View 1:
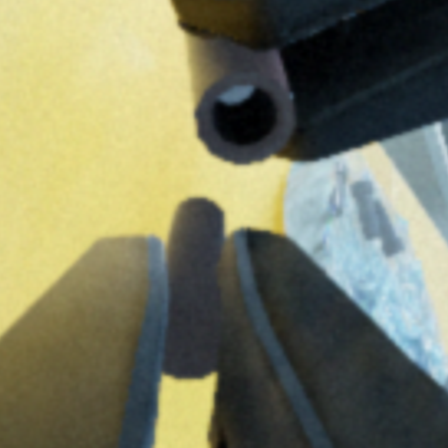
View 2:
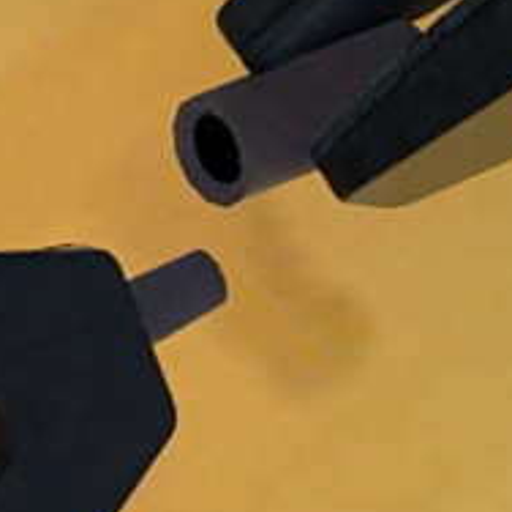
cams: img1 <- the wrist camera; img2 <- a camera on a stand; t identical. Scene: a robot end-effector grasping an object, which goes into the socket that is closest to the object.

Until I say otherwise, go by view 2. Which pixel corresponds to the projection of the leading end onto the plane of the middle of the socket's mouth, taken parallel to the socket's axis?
(222, 271)
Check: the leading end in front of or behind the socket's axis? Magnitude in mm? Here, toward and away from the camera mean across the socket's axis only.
4 mm behind
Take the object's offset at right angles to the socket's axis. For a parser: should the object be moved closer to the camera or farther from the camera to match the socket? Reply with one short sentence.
It should be moved closer to the camera.
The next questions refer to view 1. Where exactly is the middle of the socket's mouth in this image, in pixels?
(245, 118)
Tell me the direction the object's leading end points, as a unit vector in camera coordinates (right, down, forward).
[0.05, -0.35, 0.94]
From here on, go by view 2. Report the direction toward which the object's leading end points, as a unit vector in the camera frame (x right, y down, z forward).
[0.78, -0.39, 0.48]
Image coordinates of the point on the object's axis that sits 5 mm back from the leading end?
(154, 305)
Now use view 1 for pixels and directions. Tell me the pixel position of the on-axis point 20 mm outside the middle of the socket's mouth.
(265, 236)
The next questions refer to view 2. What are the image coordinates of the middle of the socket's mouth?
(212, 151)
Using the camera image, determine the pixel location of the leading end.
(208, 277)
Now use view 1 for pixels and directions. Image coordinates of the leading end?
(198, 219)
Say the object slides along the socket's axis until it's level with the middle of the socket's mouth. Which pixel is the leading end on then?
(198, 212)
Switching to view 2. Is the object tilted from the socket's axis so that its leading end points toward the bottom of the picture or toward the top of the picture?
Up
